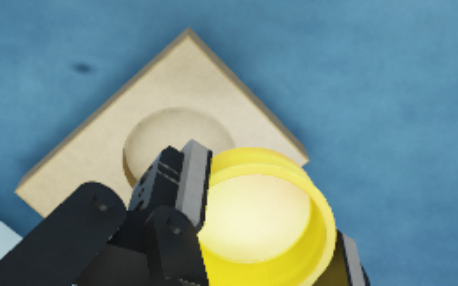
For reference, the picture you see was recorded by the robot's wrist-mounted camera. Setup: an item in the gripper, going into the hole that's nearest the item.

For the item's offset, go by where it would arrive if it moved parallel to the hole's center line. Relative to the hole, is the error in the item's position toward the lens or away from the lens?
Toward the lens
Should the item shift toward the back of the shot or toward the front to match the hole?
Toward the back
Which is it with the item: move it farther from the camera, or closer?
Move it farther from the camera, 15 mm.
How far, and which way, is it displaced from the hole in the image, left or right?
24 mm right
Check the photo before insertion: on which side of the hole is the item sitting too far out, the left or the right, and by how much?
The right, 24 mm
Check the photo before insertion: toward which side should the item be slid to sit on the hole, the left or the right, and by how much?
The left, 24 mm
